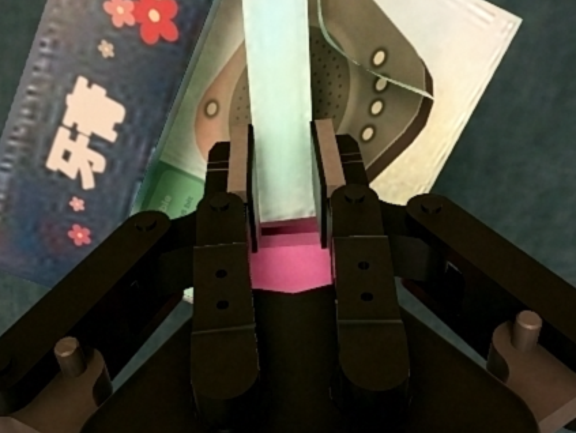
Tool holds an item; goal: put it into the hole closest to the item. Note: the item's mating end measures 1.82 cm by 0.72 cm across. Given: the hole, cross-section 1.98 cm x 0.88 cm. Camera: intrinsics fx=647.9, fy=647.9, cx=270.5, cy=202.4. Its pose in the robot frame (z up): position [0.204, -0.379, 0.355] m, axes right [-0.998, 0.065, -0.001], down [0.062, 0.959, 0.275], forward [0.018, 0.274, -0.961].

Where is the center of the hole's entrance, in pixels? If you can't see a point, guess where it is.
(290, 229)

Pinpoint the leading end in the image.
(287, 216)

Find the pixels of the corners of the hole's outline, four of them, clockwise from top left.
(260, 227), (317, 223), (320, 232), (261, 236)

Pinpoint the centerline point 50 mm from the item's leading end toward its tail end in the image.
(276, 62)

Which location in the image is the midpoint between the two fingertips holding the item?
(283, 159)

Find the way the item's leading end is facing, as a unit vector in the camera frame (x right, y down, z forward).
[0.07, 0.93, 0.37]

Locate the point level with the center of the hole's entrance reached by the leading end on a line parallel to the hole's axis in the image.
(288, 236)

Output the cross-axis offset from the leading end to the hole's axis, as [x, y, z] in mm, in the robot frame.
[-0.7, 0.0, -7.2]

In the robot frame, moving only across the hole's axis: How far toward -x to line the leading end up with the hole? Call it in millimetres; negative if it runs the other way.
0.7

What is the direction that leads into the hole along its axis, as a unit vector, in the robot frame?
[0.00, 1.00, 0.00]

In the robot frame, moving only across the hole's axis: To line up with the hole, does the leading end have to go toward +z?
No

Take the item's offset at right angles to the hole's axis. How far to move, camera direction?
7.2 mm away from the camera.

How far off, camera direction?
7.2 mm too close to the camera.

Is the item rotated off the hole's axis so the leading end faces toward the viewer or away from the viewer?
Away
